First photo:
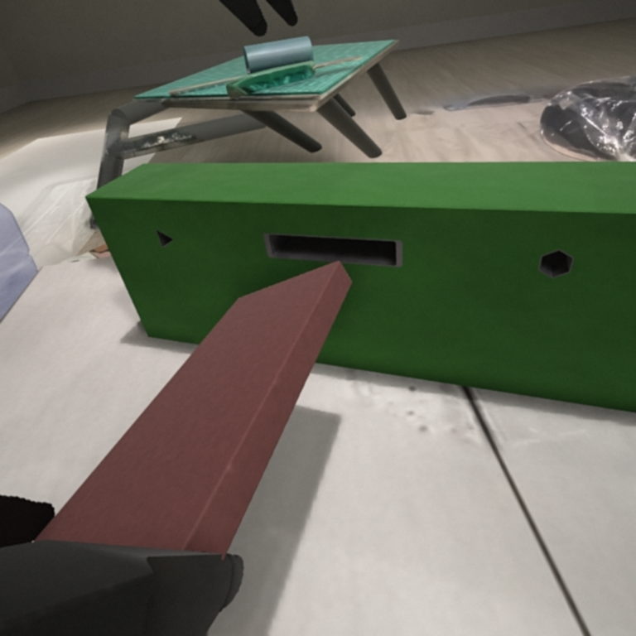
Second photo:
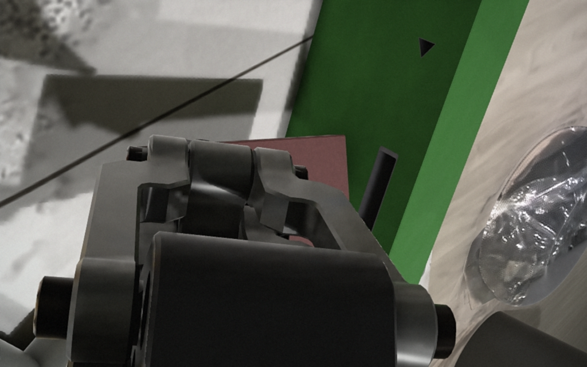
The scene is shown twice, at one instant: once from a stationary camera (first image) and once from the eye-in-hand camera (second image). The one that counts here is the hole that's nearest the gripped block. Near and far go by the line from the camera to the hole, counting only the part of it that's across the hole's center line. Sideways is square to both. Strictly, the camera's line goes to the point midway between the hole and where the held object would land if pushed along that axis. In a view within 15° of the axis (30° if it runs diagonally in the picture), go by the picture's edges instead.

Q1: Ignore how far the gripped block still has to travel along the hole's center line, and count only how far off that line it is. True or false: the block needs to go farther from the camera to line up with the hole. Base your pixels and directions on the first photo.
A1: False

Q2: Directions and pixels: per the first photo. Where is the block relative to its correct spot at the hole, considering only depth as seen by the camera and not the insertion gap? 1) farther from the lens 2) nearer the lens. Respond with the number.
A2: 1

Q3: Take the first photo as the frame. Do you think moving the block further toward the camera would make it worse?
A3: No

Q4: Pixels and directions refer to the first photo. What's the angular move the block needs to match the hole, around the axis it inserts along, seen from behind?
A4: 25 degrees clockwise

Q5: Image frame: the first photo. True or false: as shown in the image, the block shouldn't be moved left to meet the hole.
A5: True

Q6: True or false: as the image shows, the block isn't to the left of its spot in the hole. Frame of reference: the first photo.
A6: False
